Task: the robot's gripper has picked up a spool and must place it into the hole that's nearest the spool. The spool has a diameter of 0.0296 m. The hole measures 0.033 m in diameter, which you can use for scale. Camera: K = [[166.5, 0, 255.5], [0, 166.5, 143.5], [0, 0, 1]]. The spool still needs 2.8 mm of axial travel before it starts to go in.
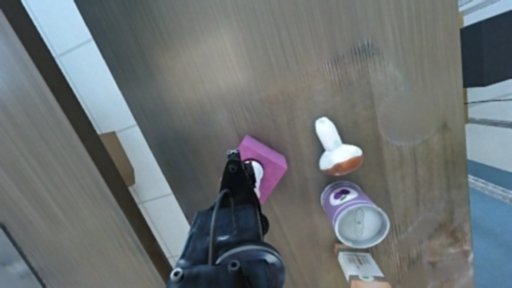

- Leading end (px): (251, 171)
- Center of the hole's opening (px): (251, 170)
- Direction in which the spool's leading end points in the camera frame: [0.11, -0.32, 0.94]
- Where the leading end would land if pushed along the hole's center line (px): (251, 170)
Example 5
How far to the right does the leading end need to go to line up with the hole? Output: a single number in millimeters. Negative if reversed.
-0.9
